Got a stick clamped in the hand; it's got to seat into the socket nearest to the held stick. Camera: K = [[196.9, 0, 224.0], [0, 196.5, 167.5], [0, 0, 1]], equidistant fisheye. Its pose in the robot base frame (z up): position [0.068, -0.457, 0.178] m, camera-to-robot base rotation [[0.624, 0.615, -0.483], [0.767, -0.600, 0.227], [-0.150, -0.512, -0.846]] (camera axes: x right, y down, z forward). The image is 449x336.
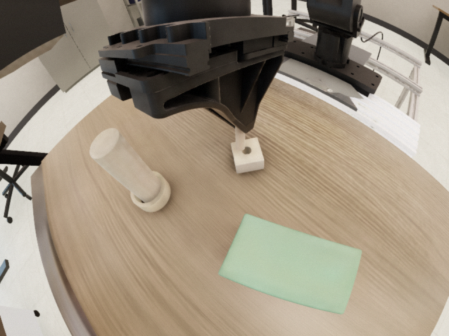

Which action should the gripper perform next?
Swing the stick's rear end 6° left and 11° to the near side, pivoting on its lower end. Shift the stick 6.0 mm right and 0.6 mm to the far side. Then guide it straight in.

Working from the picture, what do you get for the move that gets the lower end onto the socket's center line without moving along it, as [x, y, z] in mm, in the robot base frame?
[3.1, 5.2, 0.0]

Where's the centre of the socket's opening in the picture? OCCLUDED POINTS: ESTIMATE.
[246, 150]

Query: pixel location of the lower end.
[240, 148]

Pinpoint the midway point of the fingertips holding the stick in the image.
[244, 128]

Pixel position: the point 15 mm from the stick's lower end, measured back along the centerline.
[240, 136]

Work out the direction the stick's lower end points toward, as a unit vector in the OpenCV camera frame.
[0.05, 0.68, 0.74]
